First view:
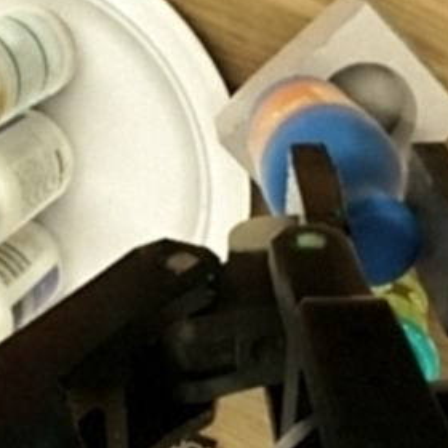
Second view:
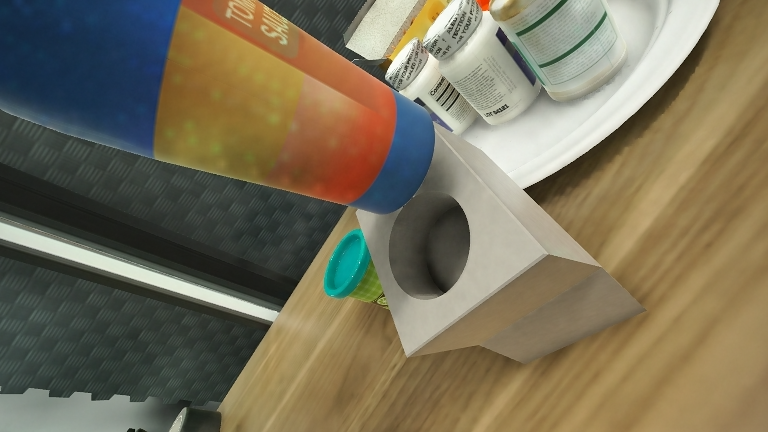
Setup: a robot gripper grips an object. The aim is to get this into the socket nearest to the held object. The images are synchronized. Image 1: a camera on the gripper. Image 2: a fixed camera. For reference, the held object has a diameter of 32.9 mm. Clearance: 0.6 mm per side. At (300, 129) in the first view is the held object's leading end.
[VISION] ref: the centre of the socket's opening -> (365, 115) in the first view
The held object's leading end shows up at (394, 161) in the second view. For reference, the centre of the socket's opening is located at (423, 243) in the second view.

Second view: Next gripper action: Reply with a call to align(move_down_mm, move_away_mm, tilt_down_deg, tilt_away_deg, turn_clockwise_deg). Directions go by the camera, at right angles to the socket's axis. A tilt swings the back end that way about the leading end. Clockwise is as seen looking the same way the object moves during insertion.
align(21.4, -6.5, 0, 1, 0)
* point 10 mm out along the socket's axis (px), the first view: (371, 121)
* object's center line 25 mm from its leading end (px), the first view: (312, 147)
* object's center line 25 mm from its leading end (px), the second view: (315, 127)
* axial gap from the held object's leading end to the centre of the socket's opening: 15 mm
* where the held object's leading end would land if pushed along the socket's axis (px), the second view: (428, 175)
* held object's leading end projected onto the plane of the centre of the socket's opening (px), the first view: (294, 119)
